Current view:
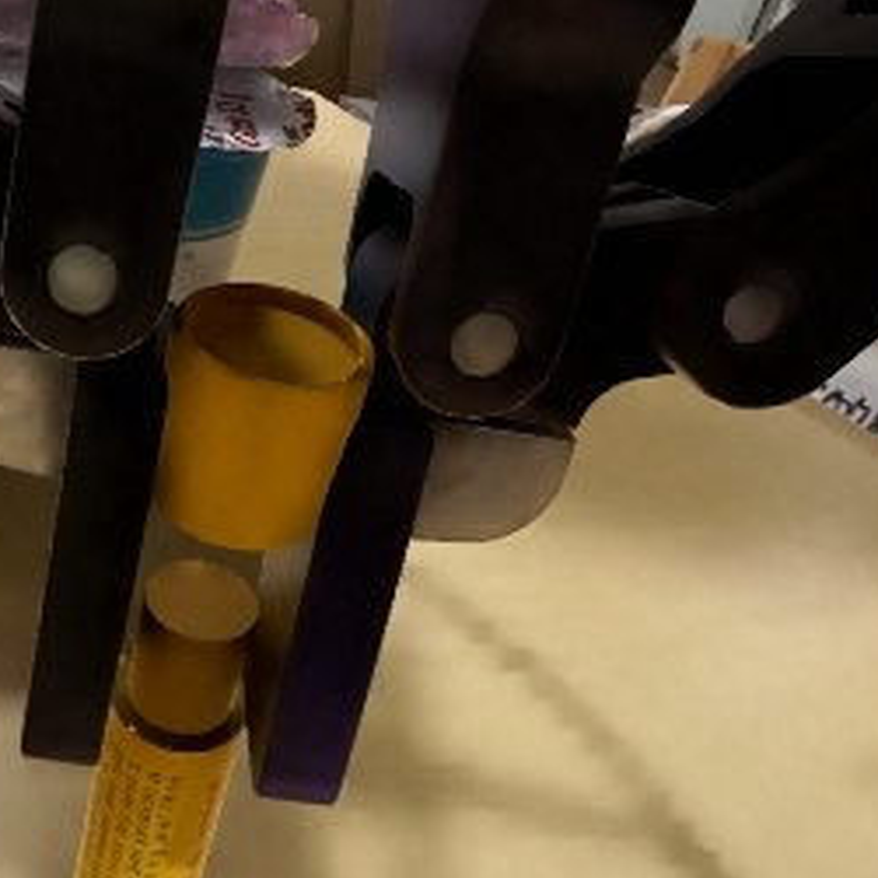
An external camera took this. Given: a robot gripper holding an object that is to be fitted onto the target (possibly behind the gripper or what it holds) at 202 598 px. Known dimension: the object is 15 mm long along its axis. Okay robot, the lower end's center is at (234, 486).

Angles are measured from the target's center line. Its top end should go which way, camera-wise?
Away from the camera.
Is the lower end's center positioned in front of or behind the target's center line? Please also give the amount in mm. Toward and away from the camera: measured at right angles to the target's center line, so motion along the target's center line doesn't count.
in front, 8.5 mm
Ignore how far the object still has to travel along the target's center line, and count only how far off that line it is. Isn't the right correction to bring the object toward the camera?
No
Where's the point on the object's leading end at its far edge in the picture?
(247, 434)
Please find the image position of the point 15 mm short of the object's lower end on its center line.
(275, 334)
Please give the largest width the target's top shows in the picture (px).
115 px
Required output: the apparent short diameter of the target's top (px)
78 px
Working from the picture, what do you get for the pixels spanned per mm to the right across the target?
10.0
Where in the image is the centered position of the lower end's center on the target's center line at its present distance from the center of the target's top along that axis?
(241, 434)
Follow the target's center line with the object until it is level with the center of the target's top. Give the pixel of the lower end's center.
(193, 660)
